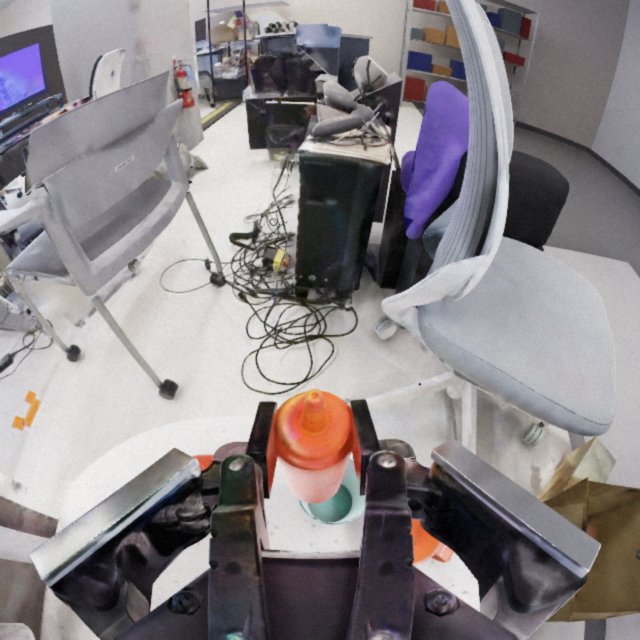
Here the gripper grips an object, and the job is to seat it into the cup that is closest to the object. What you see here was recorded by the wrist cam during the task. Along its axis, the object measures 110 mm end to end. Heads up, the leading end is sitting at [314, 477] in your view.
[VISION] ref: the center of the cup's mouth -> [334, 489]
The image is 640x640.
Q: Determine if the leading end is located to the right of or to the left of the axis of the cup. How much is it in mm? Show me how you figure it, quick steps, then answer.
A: Leading end at [314, 477], cup at [334, 489]
Gap along the axis ≈ 4.7 mm
Pushed straight in, it lands at [314, 479]
Its miss has a component of 20.7 px left
Scale that way ≈ 1.56 px/mm
Offset = 20.7 / 1.56 = 13.3 mm
So: 13.3 mm left
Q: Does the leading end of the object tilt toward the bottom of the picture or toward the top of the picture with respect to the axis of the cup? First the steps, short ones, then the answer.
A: Leading end at [314, 477]
50 mm back along its center line: [316, 461]
If it were straight, that would be at [314, 456]
The difference has a component of 4.9 px toward the bottom of the picture
At about 1.91 px/mm, that's 4.9 / 1.91 = 2.6 mm
Its tail end leans asin(2.6 / 50) = 3° that way, so its leading end points toward the top of the picture
So: up
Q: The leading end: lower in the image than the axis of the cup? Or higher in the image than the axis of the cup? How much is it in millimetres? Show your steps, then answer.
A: Leading end at [314, 477], cup at [334, 489]
Gap along the axis ≈ 4.7 mm
Pushed straight in, it lands at [314, 479]
Its miss has a component of 9.9 px toward the top of the picture
Scale that way ≈ 1.47 px/mm
Offset = 9.9 / 1.47 = 6.7 mm
So: 6.7 mm higher
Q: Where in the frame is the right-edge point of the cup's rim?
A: [370, 488]
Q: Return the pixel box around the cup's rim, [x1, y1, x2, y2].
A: [298, 456, 370, 522]
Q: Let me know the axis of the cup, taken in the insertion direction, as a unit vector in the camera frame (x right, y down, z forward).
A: [-0.02, 0.65, 0.76]
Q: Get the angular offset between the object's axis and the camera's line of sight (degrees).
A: 10
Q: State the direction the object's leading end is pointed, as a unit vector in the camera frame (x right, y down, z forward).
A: [-0.04, 0.61, 0.79]
